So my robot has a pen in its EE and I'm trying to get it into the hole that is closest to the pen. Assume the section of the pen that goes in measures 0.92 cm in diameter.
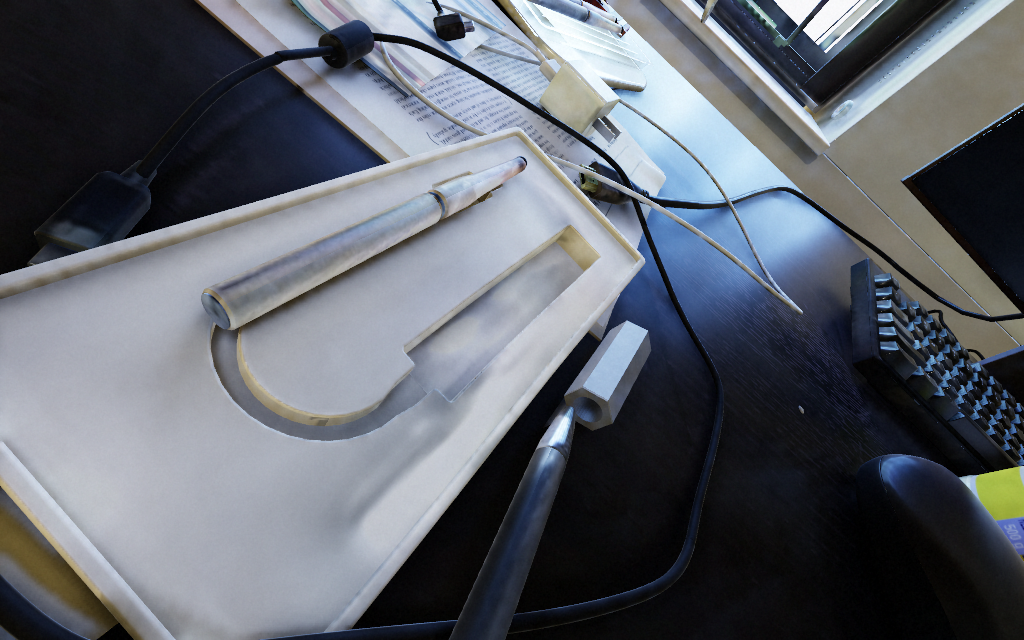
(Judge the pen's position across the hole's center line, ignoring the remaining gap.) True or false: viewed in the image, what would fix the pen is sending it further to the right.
True

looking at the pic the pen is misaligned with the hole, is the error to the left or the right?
to the left

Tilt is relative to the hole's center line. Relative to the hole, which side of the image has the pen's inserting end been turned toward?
Left

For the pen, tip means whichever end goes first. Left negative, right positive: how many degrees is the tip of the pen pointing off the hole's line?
-8°

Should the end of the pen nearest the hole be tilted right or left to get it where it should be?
right

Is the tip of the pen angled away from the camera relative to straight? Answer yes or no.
yes

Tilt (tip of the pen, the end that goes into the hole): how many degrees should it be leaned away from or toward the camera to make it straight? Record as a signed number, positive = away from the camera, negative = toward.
-8°
